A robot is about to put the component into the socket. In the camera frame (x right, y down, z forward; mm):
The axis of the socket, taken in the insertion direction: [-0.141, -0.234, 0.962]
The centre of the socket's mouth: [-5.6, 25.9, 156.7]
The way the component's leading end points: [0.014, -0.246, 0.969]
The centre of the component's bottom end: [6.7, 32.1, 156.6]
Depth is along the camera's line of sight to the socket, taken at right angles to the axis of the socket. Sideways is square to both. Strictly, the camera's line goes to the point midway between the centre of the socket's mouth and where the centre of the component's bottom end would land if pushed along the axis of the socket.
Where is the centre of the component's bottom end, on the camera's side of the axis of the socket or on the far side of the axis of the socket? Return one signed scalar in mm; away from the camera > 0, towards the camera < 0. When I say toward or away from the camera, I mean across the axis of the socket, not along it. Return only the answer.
9.4
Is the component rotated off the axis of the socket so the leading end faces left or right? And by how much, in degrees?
right, 8.7°
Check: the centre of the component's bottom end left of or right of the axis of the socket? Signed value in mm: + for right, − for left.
9.5
